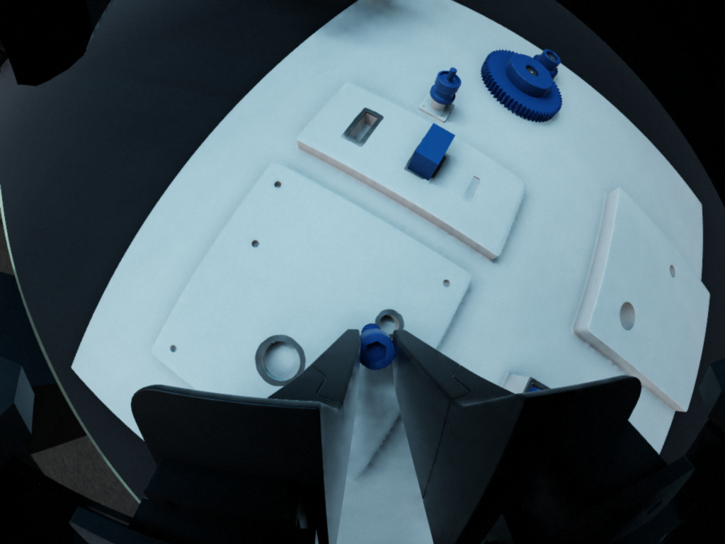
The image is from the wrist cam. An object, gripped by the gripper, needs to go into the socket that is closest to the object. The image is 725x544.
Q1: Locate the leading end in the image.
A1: (371, 332)

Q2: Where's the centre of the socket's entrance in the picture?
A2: (389, 324)

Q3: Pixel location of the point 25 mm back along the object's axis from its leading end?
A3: (375, 348)

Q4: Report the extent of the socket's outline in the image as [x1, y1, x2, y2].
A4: [379, 314, 399, 334]

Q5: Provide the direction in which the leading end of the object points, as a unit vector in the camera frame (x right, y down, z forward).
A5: [-0.03, -0.02, 1.00]

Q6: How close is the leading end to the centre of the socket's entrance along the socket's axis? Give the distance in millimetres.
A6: Hard to tell when looking along the axis: about 0 to 12 mm. A side view would settle it.

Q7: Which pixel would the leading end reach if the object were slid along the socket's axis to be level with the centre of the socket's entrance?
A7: (370, 332)

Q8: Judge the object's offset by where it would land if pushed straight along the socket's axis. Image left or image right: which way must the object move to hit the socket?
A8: Image right

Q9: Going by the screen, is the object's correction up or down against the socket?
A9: The correction is up on the screen.

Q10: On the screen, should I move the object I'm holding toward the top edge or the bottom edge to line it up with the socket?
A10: top

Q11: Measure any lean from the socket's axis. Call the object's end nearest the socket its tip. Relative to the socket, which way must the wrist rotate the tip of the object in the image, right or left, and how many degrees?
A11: Left, 3 degrees

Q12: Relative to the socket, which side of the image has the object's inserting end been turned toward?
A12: Right

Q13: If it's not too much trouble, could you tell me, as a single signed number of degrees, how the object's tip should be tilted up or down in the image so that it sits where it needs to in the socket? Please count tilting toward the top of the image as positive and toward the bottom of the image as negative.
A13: -12°

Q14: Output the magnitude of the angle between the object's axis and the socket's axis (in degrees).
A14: 13°

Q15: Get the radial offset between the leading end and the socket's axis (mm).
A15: 9.0 mm
